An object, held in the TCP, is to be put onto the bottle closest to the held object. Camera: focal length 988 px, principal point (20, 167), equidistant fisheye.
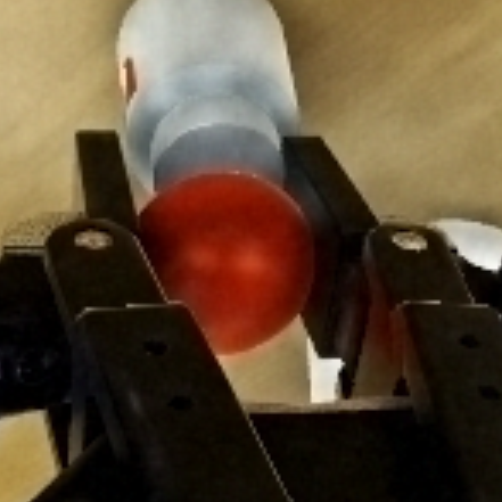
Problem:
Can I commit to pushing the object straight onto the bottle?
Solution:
Not yet. Tilt the object's rear end 7° left and 7° farther from the camera, pivoting on its leading end. Move the object 1.9 mm right and 4.8 mm closer to the camera. Then guide it straight on.
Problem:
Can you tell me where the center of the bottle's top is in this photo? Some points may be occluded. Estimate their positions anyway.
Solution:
(219, 181)
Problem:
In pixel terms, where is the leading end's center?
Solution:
(216, 256)
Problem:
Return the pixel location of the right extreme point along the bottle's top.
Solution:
(286, 172)
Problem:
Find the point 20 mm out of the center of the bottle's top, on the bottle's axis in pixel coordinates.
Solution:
(229, 256)
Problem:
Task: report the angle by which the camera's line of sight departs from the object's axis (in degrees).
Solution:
32°
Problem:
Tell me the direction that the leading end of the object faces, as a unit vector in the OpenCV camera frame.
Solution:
[0.00, -0.42, 0.91]
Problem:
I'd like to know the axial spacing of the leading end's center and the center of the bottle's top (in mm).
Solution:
13.6 mm
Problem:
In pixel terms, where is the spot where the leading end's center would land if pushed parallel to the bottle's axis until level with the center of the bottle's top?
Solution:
(210, 206)
